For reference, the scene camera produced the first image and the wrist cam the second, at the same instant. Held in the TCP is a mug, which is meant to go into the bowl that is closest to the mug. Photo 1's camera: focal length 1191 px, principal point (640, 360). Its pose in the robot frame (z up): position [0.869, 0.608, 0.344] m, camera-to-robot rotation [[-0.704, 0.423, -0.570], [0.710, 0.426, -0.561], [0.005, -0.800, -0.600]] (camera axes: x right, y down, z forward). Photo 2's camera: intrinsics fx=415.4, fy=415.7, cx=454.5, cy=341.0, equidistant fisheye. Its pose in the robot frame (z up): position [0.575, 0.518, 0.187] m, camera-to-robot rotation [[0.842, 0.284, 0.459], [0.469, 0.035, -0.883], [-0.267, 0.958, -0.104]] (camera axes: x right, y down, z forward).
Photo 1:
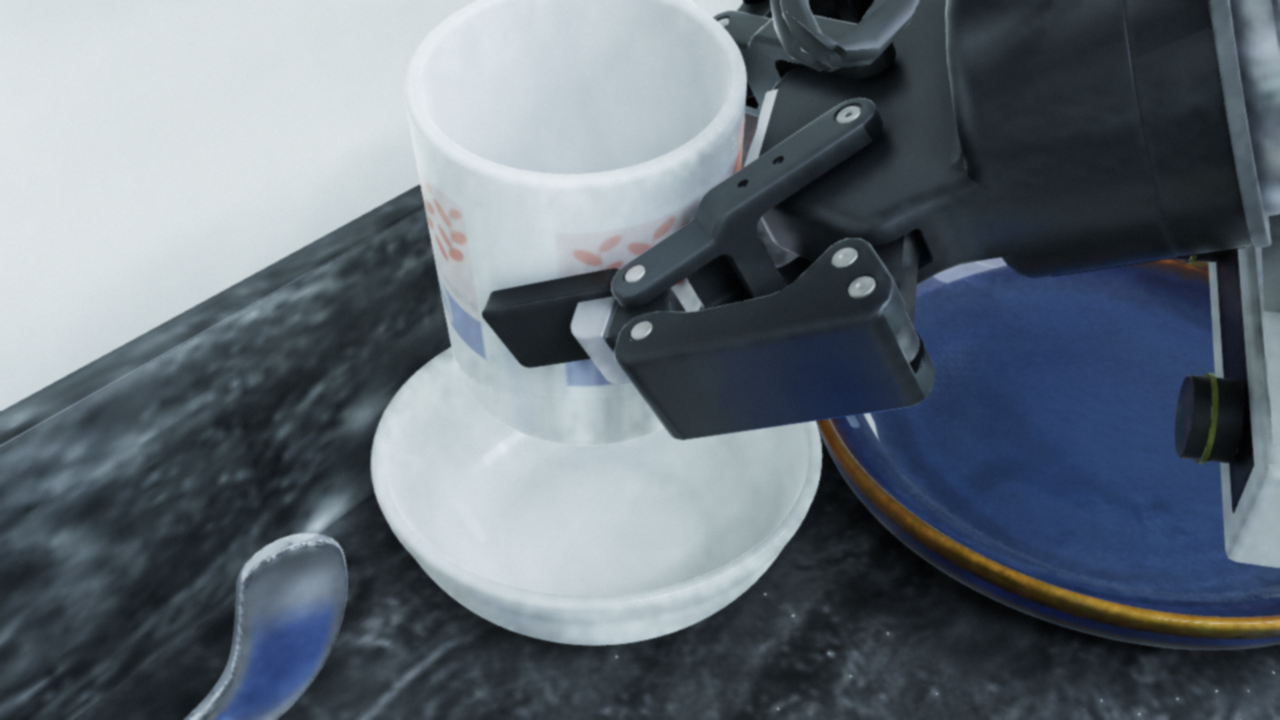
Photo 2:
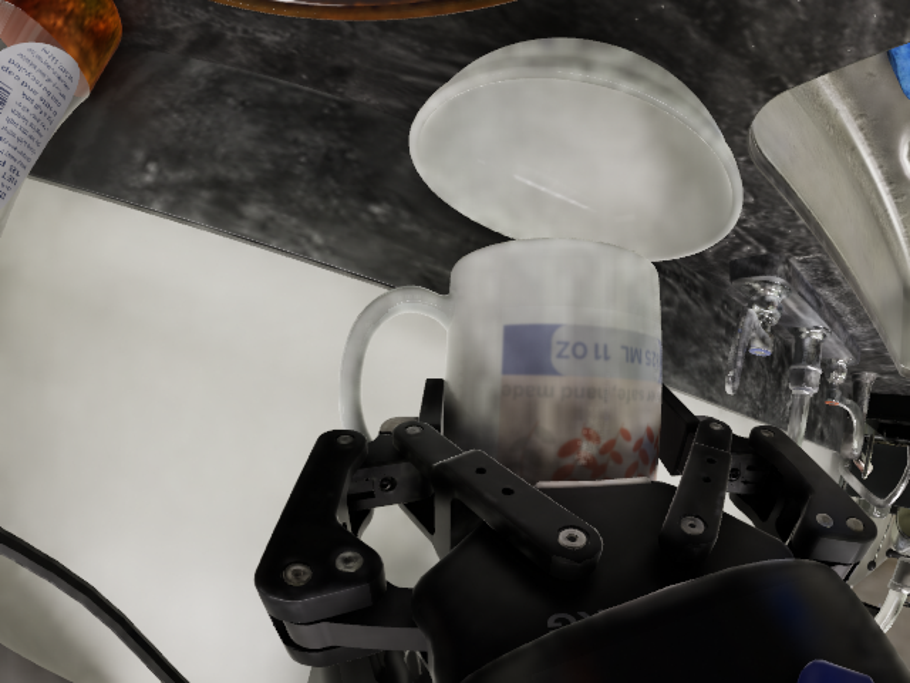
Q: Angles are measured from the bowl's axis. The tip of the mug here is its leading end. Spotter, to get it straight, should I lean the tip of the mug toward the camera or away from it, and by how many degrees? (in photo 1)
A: Toward the camera, 12.4°
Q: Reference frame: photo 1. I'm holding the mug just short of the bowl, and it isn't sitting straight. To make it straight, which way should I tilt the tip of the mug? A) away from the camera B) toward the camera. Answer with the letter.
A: B
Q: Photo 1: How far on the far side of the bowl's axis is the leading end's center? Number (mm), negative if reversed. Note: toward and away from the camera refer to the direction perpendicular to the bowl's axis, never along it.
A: -0.1
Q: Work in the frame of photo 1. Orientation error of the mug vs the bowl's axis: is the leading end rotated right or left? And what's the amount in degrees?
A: 1.2 degrees right
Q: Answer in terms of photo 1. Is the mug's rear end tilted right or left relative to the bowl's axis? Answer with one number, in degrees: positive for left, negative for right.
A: 1.2
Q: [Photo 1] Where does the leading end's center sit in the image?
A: (591, 338)
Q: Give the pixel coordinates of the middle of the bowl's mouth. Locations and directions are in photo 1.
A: (596, 434)
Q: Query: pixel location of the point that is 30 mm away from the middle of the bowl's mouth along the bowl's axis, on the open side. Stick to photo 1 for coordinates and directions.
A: (595, 358)
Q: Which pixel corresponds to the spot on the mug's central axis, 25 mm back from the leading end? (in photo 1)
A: (587, 279)
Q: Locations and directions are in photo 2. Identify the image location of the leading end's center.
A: (554, 277)
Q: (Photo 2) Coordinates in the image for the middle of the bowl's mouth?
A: (571, 194)
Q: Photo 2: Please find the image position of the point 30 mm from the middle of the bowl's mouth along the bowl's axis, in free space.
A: (558, 258)
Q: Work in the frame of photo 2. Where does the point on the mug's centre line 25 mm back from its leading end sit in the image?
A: (554, 339)
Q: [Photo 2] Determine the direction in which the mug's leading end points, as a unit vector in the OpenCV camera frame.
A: [0.06, -0.99, 0.15]
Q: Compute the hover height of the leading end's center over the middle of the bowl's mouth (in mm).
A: 37.5
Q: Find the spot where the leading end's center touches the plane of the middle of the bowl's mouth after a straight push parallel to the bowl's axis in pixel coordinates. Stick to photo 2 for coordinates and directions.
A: (571, 196)
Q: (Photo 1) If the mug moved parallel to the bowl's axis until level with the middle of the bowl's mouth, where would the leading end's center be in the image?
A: (593, 434)
